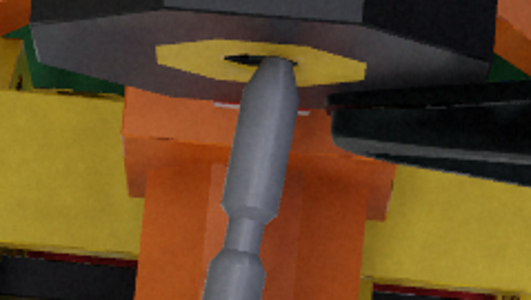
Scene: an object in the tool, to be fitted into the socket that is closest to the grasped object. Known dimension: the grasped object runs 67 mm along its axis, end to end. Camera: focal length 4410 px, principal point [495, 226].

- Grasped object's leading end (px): [278, 58]
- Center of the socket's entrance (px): [261, 62]
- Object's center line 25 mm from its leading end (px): [232, 292]
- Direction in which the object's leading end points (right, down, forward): [0.18, -0.97, 0.14]
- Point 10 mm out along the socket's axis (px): [254, 155]

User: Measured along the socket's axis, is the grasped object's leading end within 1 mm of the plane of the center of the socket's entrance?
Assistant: Yes
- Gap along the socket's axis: 1 mm
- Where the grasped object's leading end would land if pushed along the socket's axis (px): [279, 50]
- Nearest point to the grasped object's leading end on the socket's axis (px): [260, 69]

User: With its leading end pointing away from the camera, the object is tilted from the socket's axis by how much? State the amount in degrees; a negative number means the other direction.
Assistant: -1

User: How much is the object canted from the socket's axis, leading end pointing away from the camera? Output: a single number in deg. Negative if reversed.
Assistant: -1

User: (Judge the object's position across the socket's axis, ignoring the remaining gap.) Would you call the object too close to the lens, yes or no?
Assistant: Yes

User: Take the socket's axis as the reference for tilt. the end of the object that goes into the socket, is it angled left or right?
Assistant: right

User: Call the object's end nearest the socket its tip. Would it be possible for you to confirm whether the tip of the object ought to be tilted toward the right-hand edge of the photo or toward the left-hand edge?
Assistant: It ought to be tilted toward the left-hand edge.
